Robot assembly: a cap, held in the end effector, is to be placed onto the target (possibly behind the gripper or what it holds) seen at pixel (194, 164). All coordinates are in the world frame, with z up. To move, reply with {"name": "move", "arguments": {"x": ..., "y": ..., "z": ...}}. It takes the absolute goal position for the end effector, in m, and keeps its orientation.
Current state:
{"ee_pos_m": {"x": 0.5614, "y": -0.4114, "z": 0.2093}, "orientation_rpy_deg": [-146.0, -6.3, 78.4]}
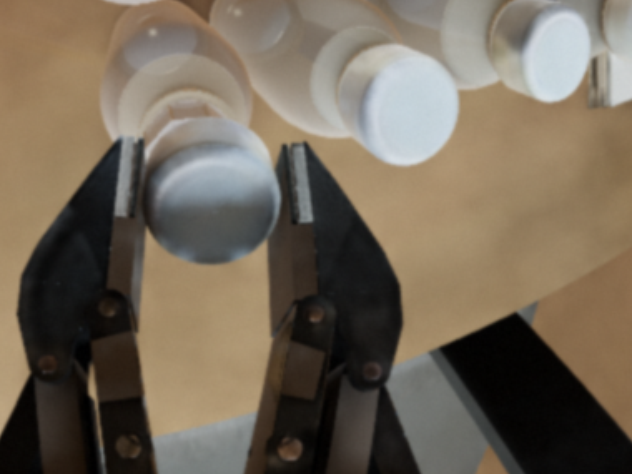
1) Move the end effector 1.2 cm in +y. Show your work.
Now at {"x": 0.5614, "y": -0.4114, "z": 0.2093}
Move by {"x": 0.0000, "y": 0.0120, "z": 0.0000}
x: 0.5614 + 0.0000 = 0.5614
y: -0.4114 + 0.0120 = -0.3994
z: 0.2093 + 0.0000 = 0.2093
Answer: {"name": "move", "arguments": {"x": 0.5614, "y": -0.3994, "z": 0.2093}}
